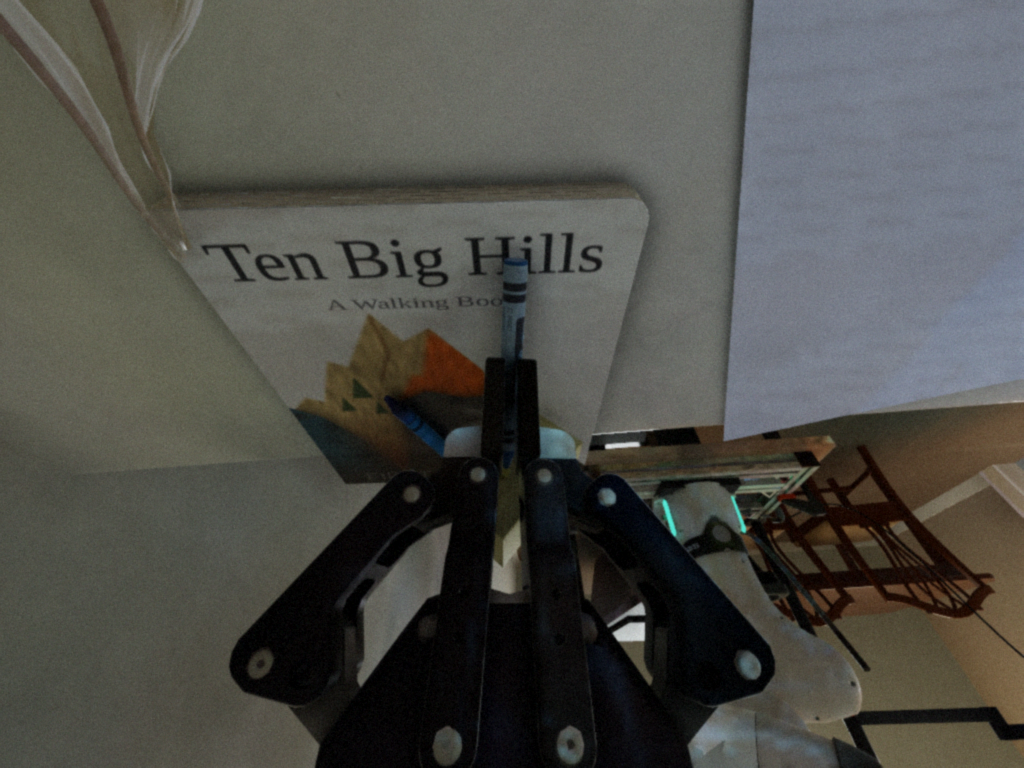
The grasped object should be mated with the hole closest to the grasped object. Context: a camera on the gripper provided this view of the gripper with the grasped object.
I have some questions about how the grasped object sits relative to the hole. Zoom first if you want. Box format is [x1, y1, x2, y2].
[440, 400, 540, 500]
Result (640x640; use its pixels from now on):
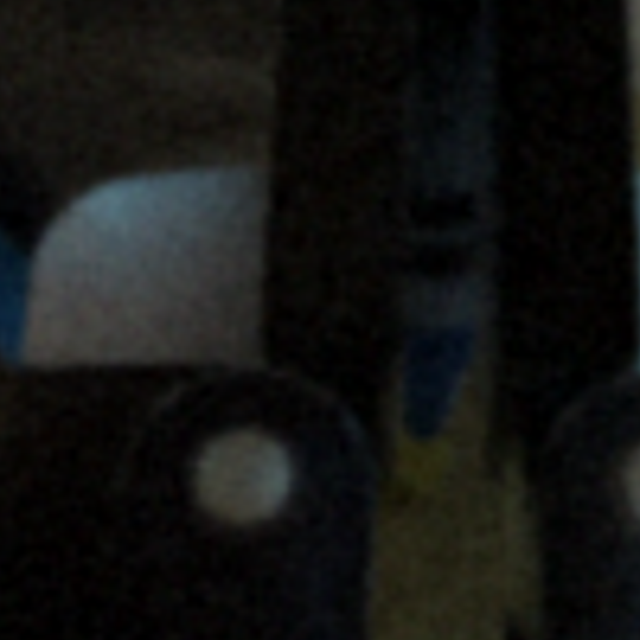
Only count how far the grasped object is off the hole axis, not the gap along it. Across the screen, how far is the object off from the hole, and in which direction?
3 mm to the right
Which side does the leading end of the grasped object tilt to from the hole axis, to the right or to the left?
Left
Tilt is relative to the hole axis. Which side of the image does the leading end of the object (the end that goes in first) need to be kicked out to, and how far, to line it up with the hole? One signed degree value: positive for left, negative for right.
-1.9°
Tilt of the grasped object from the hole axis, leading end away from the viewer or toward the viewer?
Toward
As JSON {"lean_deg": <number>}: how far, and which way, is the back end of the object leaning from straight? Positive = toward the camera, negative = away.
{"lean_deg": -18.7}
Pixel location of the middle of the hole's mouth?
[376, 448]
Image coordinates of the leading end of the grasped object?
[424, 434]
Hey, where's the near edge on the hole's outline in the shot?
[376, 513]
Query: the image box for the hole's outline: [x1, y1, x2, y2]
[306, 386, 447, 513]
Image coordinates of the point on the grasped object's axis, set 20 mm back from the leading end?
[434, 205]
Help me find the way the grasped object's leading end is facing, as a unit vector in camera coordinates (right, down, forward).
[-0.04, 0.87, 0.49]
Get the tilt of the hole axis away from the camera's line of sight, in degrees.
29.0
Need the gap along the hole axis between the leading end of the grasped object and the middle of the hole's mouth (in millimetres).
3
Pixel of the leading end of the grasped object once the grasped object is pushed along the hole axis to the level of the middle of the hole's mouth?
[424, 454]
